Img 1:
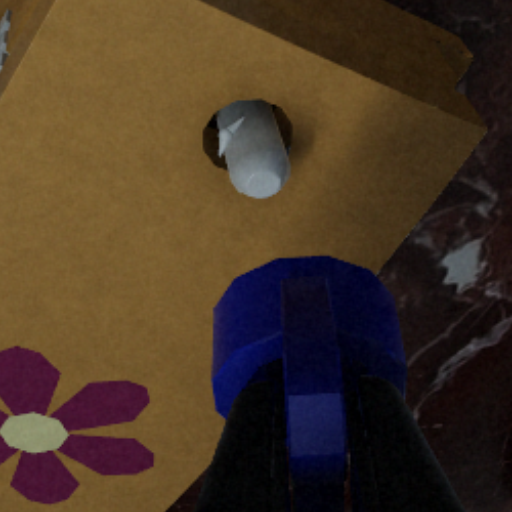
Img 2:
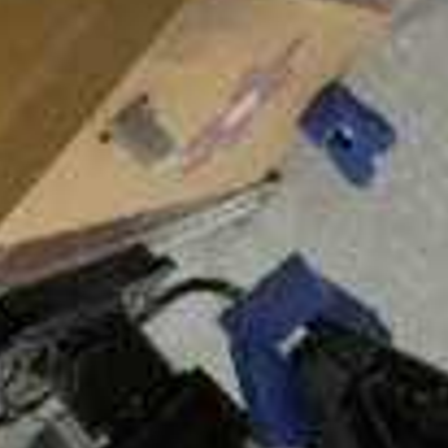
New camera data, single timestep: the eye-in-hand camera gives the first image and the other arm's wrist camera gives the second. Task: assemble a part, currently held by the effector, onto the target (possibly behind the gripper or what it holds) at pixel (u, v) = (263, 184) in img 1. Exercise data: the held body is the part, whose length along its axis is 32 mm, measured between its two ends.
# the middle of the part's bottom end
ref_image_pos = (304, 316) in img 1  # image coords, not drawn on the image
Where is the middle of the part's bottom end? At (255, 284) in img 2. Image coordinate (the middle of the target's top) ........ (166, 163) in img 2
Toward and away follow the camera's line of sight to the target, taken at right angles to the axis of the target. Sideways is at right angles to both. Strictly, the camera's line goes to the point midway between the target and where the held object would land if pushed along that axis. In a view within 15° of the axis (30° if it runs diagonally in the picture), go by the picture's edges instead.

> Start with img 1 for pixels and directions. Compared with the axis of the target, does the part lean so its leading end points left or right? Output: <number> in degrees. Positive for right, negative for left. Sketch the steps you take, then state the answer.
Leading end at (304, 316)
20 mm back along its center line: (314, 447)
If it were straight, that would be at (343, 443)
The difference has a component of 28.8 px left
At about 9.74 px/mm, that's 28.8 / 9.74 = 3.0 mm
Its tail end leans asin(3.0 / 20) = 9° that way, so its leading end points right
Answer: 9
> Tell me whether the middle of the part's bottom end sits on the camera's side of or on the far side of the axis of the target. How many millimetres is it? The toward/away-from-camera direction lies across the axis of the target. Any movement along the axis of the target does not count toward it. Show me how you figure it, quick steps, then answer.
Img 1: leading end at (304, 316), target at (263, 184)
Img 2: leading end at (255, 284), target at (166, 163)
Let g be the gap along the axis, d the offset away from img 1's camera, and s the offset to the right in img 1
s ≈ 0.3 mm
In img 1 it looks 17.0 mm out along the axis: 0.62 g + 0.78 d = 17.0
In img 2 it looks 30.9 mm out along the axis: 0.97 g + 0.11 d - 0.2 s = 30.9
Solving: g = 32.4 mm, d = -3.9 mm
Answer: camera's side, 3.9 mm
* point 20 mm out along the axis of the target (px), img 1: (289, 273)
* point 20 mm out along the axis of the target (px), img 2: (229, 230)
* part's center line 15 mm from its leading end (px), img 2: (298, 342)
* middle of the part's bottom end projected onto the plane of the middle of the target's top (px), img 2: (153, 172)
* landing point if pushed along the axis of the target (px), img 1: (260, 164)
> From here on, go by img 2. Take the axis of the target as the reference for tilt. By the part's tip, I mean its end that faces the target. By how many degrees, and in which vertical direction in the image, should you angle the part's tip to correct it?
5° down
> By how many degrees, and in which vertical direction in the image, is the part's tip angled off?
5° up
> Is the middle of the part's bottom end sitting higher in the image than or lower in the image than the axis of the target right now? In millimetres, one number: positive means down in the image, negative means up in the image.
3.2
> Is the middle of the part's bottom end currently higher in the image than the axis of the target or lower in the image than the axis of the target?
lower
